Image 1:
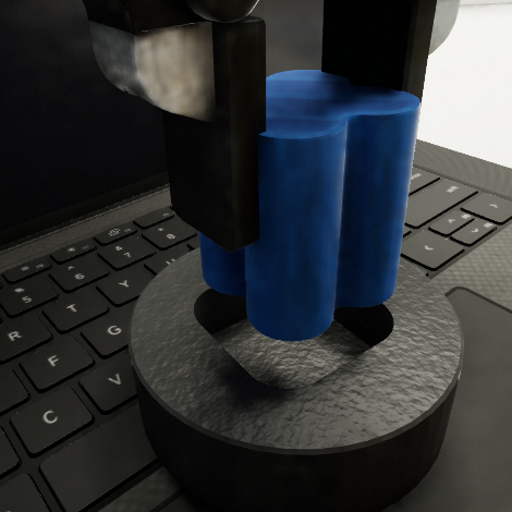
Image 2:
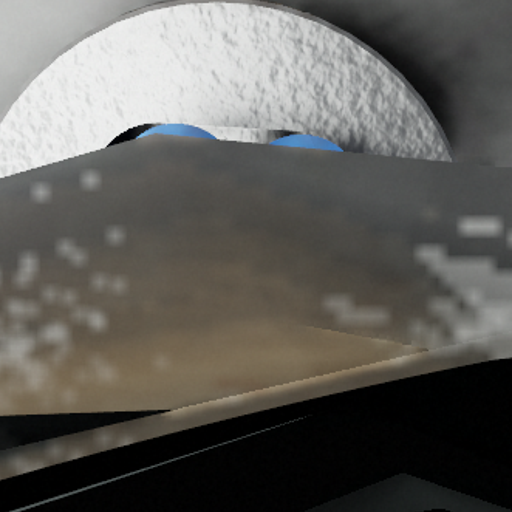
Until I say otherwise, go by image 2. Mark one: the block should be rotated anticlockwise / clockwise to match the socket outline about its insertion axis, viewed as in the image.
anticlockwise
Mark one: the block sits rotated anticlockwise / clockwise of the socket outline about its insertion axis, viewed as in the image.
clockwise
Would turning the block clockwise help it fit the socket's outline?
No.
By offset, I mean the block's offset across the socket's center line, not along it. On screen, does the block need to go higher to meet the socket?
No
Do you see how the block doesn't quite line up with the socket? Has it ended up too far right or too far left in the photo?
It's ended up too far right.
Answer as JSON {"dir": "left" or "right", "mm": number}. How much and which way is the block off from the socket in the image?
{"dir": "right", "mm": 2}
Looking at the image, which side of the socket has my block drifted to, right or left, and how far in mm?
Right, 2 mm
